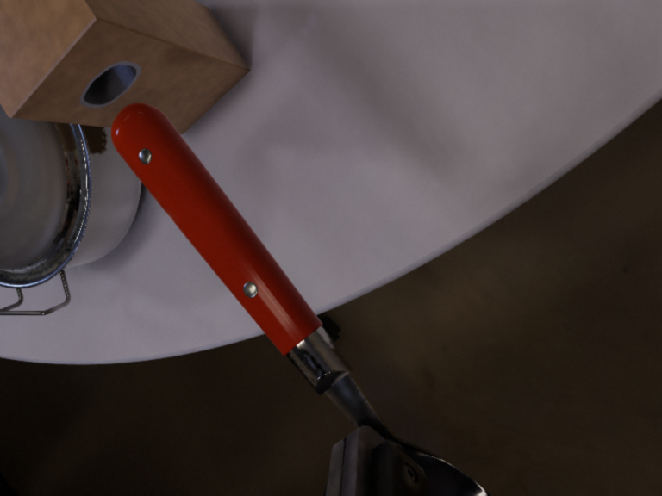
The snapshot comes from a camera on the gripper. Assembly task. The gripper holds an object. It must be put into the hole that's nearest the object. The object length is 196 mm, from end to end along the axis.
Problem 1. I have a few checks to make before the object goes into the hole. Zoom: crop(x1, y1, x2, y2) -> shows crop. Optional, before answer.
crop(0, 0, 370, 370)
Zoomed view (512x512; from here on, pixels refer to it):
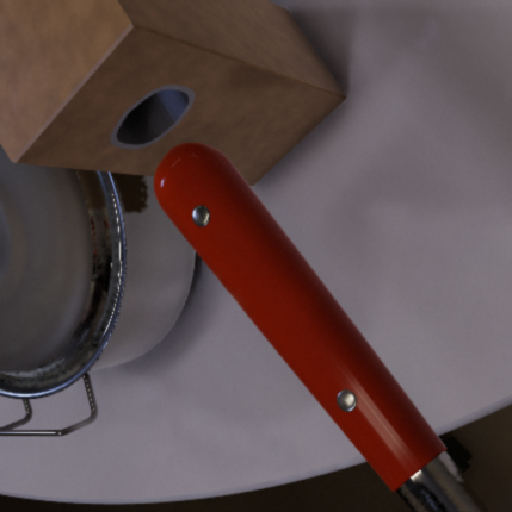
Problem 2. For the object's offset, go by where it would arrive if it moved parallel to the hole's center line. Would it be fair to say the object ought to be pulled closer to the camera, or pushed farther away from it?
pushed
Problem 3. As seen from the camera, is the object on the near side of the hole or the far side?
near
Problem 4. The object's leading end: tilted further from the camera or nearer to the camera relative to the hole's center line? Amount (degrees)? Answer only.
Further, 3°
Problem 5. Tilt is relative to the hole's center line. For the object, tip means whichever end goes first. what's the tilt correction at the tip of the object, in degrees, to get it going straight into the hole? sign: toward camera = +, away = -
+3°
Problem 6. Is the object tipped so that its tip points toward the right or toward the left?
Its tip points toward the left.
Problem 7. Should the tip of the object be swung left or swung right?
It should be swung right.
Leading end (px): (172, 154)
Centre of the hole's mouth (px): (153, 118)
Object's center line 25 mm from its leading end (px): (239, 239)
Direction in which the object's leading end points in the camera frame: [-0.63, -0.77, 0.13]
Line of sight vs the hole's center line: 60°
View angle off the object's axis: 59°
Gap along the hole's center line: 14.3 mm
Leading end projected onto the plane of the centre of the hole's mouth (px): (138, 102)
